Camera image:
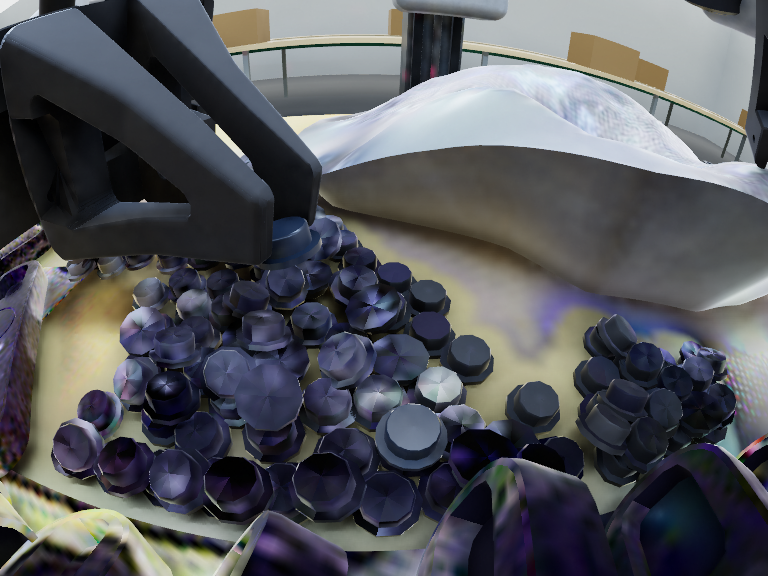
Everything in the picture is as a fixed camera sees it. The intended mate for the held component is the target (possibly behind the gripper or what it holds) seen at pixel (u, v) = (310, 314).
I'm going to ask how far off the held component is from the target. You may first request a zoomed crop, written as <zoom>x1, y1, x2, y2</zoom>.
<zoom>190, 180, 450, 440</zoom>
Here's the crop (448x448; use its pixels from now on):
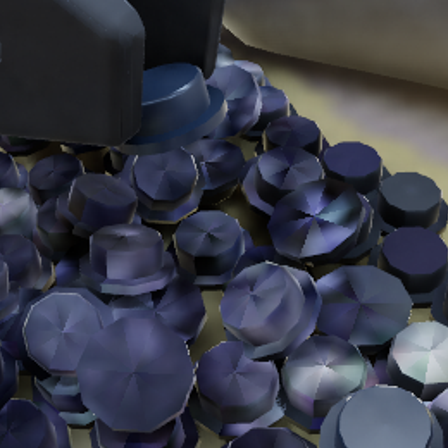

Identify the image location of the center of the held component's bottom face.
[169, 122]

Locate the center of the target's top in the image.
[207, 231]

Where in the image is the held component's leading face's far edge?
[168, 98]

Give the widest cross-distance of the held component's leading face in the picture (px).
120

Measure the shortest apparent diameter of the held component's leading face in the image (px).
50

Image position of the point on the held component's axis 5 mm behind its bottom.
[156, 81]

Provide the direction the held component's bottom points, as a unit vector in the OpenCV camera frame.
[0.16, 0.81, 0.56]

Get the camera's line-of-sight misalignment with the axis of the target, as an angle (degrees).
45

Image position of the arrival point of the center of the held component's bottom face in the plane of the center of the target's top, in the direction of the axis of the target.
[194, 263]

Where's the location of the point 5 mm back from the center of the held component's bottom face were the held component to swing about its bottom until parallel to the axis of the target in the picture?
[163, 83]

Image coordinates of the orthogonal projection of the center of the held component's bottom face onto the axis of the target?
[187, 93]

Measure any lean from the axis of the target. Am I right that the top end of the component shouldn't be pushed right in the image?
No

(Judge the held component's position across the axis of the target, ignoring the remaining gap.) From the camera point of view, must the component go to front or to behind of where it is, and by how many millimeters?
To behind, 5.4 mm

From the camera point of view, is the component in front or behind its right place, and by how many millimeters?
In front, 5.4 mm

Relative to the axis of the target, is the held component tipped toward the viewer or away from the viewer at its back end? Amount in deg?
9 degrees away

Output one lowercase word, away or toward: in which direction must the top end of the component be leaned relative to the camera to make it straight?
toward

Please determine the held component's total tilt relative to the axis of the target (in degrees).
13
